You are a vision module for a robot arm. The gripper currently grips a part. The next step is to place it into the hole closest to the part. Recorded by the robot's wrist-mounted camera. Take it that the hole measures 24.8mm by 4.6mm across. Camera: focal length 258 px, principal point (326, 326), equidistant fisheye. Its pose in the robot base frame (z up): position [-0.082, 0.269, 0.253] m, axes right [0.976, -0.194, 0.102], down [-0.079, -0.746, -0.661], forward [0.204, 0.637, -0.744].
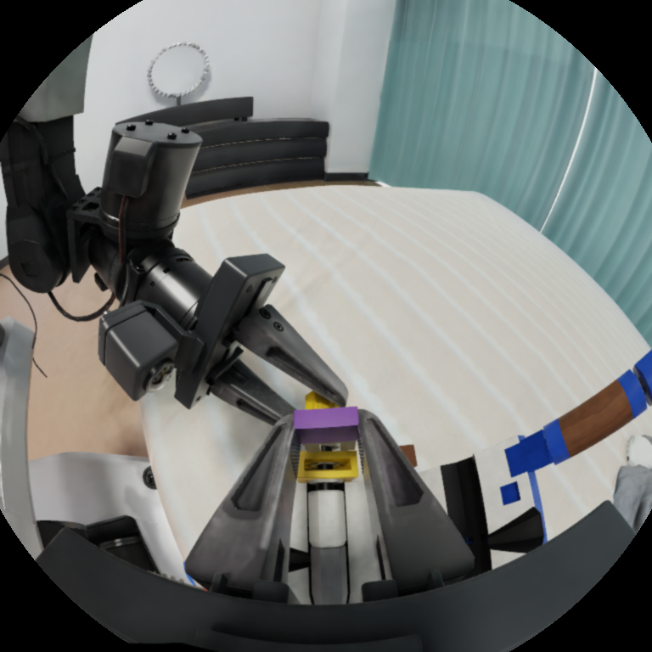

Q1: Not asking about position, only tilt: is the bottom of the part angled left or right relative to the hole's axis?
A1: Right
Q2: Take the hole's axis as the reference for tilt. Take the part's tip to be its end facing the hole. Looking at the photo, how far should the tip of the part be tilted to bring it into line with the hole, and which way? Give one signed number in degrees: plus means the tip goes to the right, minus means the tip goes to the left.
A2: -9°
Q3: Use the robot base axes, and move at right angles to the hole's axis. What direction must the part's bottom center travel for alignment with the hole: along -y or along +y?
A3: -y
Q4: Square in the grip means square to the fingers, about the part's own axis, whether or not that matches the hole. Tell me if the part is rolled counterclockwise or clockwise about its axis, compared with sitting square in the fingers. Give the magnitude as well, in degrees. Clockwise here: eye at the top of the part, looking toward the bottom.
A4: 1° counterclockwise
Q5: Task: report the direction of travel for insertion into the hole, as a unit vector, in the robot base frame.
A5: [0.00, 0.00, -1.00]
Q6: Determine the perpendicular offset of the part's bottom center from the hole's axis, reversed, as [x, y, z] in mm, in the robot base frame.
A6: [-2.0, -6.4, 0.0]
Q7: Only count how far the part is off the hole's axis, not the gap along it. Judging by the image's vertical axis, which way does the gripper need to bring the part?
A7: Down
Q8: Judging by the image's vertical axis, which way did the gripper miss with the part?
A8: Up
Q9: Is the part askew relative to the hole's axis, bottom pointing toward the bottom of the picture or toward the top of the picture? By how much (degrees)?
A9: 2° down
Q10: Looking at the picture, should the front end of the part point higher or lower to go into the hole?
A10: higher
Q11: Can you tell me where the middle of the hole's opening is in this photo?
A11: (327, 464)
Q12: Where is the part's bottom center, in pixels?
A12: (331, 449)
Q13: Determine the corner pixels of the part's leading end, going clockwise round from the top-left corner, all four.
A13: (308, 448), (352, 445), (353, 450), (309, 453)
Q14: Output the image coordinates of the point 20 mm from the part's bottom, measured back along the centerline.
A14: (329, 437)
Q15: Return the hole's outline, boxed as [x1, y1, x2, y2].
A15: [304, 458, 351, 470]
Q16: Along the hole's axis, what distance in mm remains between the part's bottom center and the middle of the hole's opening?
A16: Can't tell exactly from nearly end-on: about 2 to 17 mm. A side view would settle it.
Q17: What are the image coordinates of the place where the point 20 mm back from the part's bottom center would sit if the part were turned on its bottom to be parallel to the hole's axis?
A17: (336, 439)
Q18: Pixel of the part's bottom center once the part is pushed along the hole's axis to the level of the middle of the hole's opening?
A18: (329, 453)
